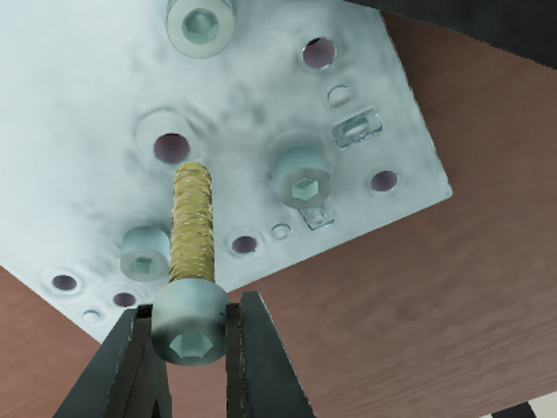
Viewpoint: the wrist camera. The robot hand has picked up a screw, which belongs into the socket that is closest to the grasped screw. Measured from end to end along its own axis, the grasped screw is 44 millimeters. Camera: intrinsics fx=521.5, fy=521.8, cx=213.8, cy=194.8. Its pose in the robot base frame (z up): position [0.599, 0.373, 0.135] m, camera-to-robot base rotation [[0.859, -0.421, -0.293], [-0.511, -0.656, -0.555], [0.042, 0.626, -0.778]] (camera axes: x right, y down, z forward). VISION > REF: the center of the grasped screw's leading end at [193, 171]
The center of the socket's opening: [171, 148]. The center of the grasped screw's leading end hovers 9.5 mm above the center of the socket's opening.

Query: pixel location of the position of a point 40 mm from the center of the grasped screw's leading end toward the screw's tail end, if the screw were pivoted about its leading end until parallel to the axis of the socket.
[196, 325]

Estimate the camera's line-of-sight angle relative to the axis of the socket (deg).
34°

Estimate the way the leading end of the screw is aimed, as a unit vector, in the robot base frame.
[0.01, -0.01, -1.00]

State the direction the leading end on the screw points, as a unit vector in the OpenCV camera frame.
[-0.03, -0.63, 0.78]

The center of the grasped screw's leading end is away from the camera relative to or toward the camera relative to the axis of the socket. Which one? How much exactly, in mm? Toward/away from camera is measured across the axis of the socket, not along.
toward, 0.5 mm

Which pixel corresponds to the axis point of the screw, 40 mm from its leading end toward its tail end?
[192, 325]

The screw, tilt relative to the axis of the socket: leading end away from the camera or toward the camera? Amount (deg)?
0°

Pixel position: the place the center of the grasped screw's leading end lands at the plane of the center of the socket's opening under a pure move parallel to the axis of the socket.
[193, 147]

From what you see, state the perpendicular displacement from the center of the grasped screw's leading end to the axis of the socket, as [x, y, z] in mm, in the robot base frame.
[-4.3, 2.2, 0.0]

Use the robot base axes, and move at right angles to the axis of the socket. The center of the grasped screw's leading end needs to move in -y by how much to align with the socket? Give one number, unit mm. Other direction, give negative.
-2.2

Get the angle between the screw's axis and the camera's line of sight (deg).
36°

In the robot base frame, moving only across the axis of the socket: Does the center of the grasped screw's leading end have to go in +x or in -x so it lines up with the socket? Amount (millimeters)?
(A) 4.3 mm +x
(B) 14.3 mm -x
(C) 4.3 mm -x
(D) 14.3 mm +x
C

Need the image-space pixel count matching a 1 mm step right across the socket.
4.4
